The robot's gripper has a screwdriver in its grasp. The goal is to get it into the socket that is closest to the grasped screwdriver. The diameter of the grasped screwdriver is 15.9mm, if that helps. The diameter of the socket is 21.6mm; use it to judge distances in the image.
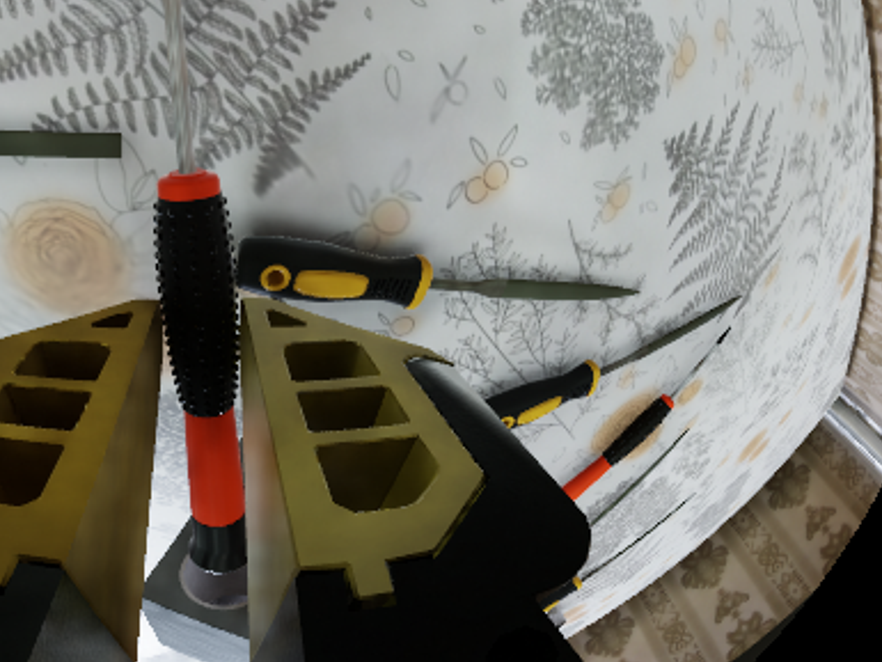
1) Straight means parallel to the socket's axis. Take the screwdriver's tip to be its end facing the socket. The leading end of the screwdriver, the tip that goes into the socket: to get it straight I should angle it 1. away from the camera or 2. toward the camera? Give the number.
1
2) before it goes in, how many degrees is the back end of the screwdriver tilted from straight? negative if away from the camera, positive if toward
-9.1°
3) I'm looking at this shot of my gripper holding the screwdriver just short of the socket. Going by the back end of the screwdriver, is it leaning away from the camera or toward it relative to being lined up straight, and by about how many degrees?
Away from the camera, 9.1°
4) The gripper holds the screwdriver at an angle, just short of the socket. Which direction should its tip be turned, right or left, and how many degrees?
Right, 2.3 degrees
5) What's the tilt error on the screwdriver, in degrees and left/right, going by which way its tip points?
2.3° left
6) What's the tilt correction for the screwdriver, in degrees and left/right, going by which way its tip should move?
2.3° right
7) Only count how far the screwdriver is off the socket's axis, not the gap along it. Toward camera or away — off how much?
1.9 mm toward the camera.
